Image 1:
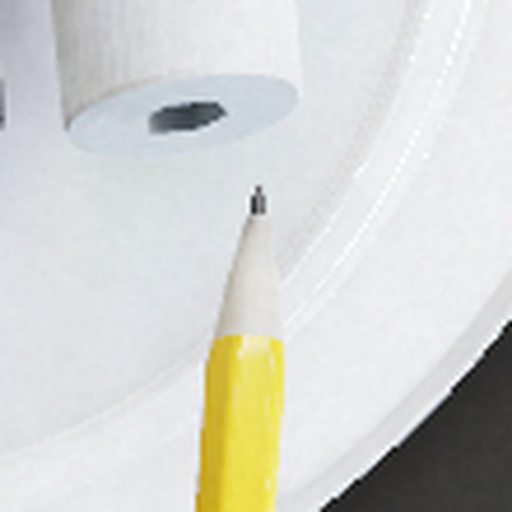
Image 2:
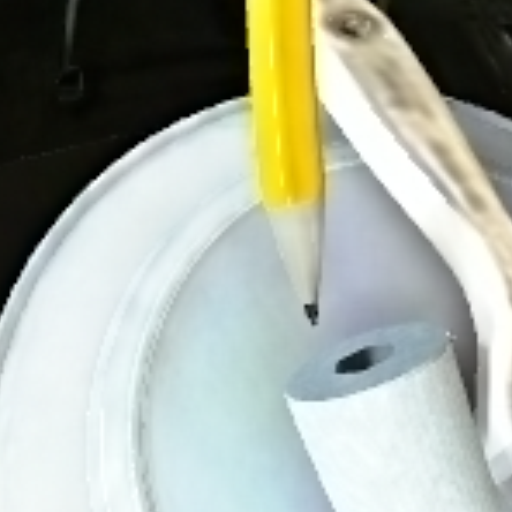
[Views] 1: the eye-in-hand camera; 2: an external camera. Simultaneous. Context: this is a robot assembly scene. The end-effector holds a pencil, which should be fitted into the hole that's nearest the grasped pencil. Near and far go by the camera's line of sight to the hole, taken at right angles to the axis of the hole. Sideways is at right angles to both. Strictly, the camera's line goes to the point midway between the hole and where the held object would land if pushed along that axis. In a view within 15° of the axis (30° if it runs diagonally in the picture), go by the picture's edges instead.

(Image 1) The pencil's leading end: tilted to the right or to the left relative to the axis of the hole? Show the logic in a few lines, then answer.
Leading end at (259, 185)
20 mm back along its center line: (241, 416)
If it were straight, that would be at (279, 415)
The difference has a component of 37.9 px to the left
At about 11.11 px/mm, that's 37.9 / 11.11 = 3.4 mm
Its back end leans asin(3.4 / 20) = 10° that way, so its leading end points to the right
Answer: Right

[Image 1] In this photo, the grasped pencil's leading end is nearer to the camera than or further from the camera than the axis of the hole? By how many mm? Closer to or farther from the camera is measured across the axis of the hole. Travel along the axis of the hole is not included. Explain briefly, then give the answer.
Image 1: leading end at (259, 185), hole at (182, 118)
Image 2: leading end at (314, 326), hole at (364, 358)
Let g be the gap along the axis, d the offset away from image 1's camera, and s the offset to the right in image 1
s ≈ 6.3 mm
In image 1 it looks 6.5 mm out along the axis: 0.96 g + 0.29 d - 0.01 s = 6.5
In image 2 it looks -4.2 mm across the axis (right is positive): -0.6 d - 0.8 s = -4.2
Solving: g = 7.3 mm, d = -1.4 mm
Answer: Nearer, 1.4 mm

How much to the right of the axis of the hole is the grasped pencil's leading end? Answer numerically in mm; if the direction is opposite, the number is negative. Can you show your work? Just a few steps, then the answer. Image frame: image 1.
Leading end at (259, 185), hole at (182, 118)
Gap along the axis ≈ 7.2 mm
Pushed straight in, it lands at (252, 100)
Its miss has a component of 71.9 px to the right
Scale that way ≈ 11.34 px/mm
Offset = 71.9 / 11.34 = 6.3 mm
Answer: +6.3

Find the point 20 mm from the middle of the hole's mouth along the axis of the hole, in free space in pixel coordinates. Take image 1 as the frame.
(203, 347)

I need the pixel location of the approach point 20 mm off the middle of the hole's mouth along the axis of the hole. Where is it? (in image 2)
(315, 199)

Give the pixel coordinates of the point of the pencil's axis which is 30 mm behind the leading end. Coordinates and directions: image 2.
(282, 55)

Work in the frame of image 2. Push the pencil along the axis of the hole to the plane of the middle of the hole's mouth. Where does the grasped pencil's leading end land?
(335, 384)

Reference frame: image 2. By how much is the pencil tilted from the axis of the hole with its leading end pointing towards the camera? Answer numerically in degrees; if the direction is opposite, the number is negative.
+5

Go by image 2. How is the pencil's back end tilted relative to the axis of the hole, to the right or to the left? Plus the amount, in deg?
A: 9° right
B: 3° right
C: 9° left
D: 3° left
A

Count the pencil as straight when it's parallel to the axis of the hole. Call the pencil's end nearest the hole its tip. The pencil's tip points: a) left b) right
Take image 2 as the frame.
a

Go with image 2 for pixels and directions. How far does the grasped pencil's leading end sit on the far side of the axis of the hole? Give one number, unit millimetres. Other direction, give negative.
-4.8

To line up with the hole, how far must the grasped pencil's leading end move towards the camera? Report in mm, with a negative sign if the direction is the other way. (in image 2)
-4.8
